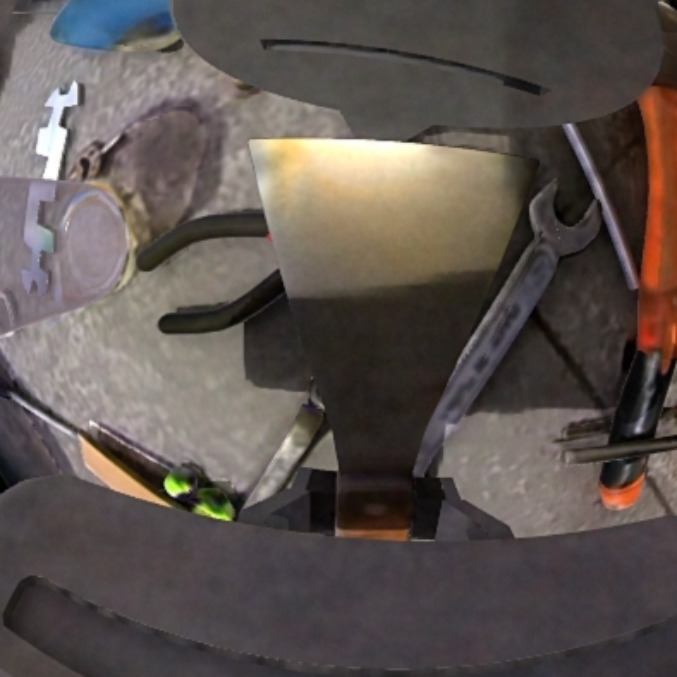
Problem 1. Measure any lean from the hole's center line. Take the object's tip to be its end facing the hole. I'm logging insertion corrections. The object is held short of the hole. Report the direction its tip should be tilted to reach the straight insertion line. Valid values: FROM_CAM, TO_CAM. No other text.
FROM_CAM
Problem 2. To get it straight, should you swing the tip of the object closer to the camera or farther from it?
farther
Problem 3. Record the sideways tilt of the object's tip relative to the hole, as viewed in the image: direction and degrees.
Left, 3.4°
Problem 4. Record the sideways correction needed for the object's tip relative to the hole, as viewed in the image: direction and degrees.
Right, 3.4°
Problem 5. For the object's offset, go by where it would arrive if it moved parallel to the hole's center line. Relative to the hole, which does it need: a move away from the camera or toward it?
away
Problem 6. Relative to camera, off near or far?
Near
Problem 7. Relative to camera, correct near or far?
Far
